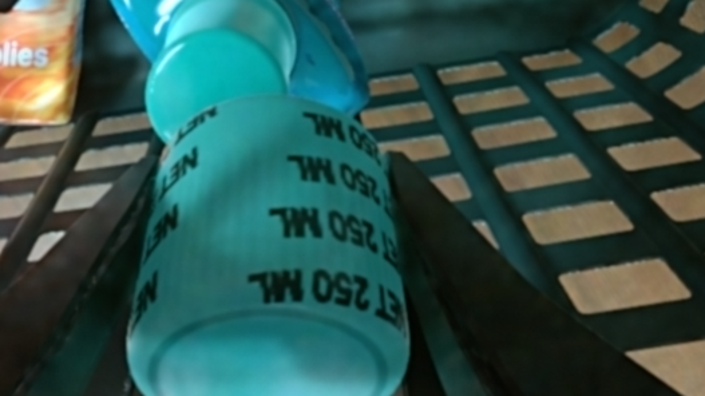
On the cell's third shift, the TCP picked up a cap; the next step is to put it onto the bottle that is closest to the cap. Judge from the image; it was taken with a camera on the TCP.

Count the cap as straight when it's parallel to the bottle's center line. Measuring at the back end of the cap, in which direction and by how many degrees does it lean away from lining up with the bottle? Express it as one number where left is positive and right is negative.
-3°
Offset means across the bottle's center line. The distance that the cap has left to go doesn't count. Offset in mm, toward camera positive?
-4 mm
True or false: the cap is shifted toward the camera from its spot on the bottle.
False
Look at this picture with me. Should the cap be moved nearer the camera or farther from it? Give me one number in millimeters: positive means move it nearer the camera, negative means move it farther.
+4 mm
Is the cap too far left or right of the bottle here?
right
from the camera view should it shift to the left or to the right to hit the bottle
to the left
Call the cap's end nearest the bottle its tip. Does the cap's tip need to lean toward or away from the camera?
It needs to lean away from the camera.
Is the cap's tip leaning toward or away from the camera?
It's leaning toward the camera.
